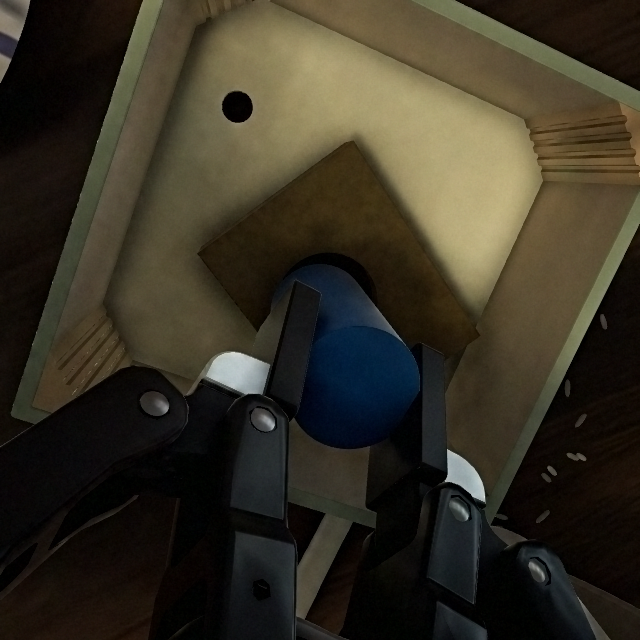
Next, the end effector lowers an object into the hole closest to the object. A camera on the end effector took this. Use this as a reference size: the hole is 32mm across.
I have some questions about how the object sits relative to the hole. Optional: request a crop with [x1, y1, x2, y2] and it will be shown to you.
[230, 170, 440, 380]
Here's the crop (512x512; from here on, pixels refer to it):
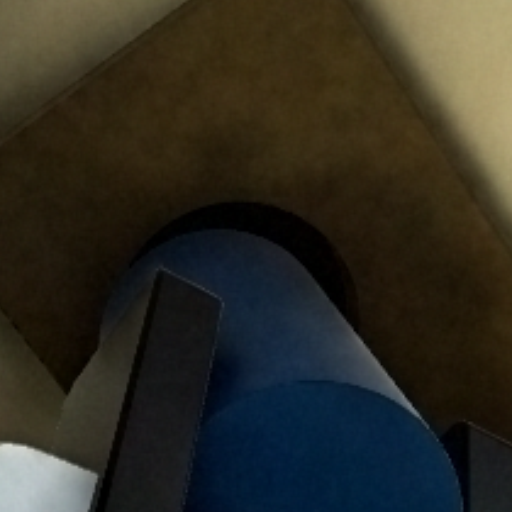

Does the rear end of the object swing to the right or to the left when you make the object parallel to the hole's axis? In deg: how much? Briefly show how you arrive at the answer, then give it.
Leading end at (215, 342)
50 mm back along its center line: (286, 496)
If it were straight, that would be at (269, 458)
The difference has a component of 17.5 px to the right
At about 10.39 px/mm, that's 17.5 / 10.39 = 1.7 mm
Its rear end leans asin(1.7 / 50) = 2° that way, so its leading end points to the left
Answer: Left, 2°

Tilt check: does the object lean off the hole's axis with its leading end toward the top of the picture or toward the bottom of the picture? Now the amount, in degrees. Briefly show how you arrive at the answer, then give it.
Leading end at (215, 342)
50 mm back along its center line: (286, 496)
If it were straight, that would be at (269, 458)
The difference has a component of 38.4 px toward the bottom of the picture
At about 10.0 px/mm, that's 38.4 / 10.0 = 3.8 mm
Its rear end leans asin(3.8 / 50) = 4° that way, so its leading end points toward the top of the picture
Answer: Up, 4°

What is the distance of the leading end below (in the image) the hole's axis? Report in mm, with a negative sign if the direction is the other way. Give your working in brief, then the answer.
Leading end at (215, 342), hole at (237, 325)
Gap along the axis ≈ 3.7 mm
Pushed straight in, it lands at (212, 335)
Its miss has a component of 10.0 px toward the bottom of the picture
Scale that way ≈ 7.56 px/mm
Offset = 10.0 / 7.56 = 1.3 mm
Answer: 1.3
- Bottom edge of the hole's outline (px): (237, 444)
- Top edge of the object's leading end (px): (216, 228)
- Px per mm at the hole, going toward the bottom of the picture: 7.6
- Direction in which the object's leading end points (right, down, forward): [-0.14, -0.31, 0.94]
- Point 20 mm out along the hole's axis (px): (257, 361)
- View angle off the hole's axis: 14°
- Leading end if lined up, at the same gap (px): (240, 331)
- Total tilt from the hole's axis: 5°
